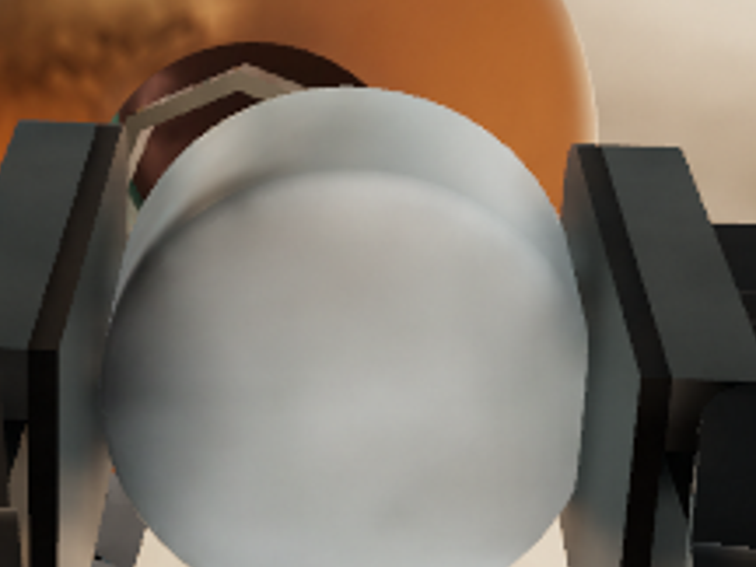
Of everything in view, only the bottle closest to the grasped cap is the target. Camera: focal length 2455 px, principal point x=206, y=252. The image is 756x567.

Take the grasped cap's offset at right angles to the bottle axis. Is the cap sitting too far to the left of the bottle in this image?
No

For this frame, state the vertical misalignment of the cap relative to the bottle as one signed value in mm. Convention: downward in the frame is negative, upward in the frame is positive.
-1 mm

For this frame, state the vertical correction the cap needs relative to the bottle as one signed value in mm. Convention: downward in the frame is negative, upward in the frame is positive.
+1 mm

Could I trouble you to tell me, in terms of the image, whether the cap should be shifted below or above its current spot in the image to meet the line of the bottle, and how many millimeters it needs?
Above, 1 mm

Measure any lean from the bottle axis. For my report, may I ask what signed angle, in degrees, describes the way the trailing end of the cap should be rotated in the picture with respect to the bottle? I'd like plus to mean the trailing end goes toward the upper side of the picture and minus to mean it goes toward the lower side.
+16°
